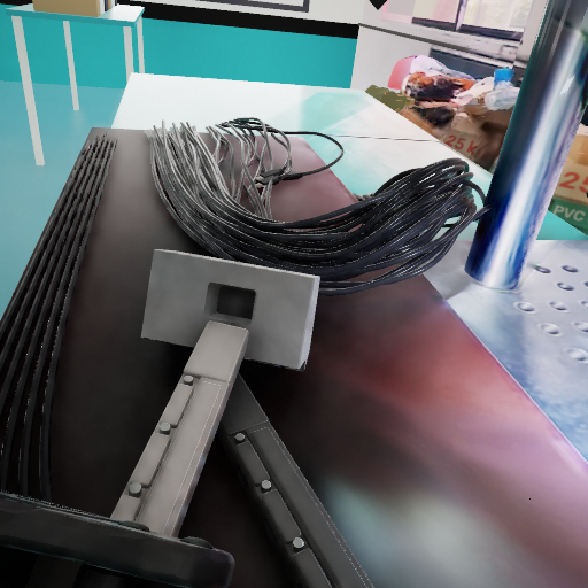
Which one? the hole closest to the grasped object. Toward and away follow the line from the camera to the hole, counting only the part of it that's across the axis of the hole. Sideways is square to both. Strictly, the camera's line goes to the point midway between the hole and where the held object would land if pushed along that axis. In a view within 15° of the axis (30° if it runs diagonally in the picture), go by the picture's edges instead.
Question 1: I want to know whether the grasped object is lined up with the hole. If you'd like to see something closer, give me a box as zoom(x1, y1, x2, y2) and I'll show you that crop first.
zoom(120, 210, 380, 470)
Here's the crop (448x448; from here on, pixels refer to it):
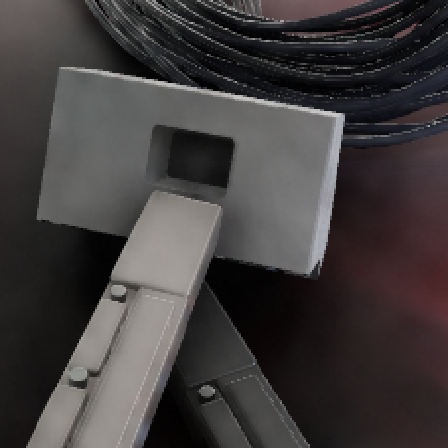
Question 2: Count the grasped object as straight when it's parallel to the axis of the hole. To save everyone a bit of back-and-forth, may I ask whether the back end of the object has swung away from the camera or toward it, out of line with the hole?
Away
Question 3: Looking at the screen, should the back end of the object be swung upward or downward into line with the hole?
upward
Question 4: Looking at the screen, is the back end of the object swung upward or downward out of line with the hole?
downward
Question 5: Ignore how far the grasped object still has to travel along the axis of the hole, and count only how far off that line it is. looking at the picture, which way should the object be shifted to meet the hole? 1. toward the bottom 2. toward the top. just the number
2
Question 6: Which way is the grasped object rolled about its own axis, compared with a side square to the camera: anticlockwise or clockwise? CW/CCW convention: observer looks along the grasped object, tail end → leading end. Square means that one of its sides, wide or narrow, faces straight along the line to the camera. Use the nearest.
Anticlockwise
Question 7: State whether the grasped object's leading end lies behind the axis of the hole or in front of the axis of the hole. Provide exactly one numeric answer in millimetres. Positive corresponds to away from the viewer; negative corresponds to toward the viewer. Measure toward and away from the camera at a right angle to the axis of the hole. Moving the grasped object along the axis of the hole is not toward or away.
4.7
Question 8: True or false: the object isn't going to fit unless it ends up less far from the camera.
True
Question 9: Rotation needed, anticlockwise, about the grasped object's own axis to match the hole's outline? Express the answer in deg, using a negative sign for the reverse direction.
4.9
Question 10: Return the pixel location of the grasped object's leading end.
(186, 215)
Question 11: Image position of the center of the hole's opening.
(189, 161)
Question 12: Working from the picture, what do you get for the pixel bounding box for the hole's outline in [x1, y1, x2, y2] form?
[143, 123, 235, 199]
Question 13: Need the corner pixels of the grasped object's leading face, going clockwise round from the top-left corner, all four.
(153, 187), (224, 204), (218, 241), (149, 225)
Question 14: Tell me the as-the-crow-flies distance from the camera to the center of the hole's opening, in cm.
21.8 cm
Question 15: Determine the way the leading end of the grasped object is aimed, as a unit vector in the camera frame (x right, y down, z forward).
[0.15, -0.53, 0.83]
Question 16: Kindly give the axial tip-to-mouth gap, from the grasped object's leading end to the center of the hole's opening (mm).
3.3 mm
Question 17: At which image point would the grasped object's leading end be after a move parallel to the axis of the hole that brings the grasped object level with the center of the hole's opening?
(189, 213)
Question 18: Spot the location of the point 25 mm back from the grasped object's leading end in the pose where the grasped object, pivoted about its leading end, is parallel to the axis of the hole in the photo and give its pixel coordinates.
(155, 230)
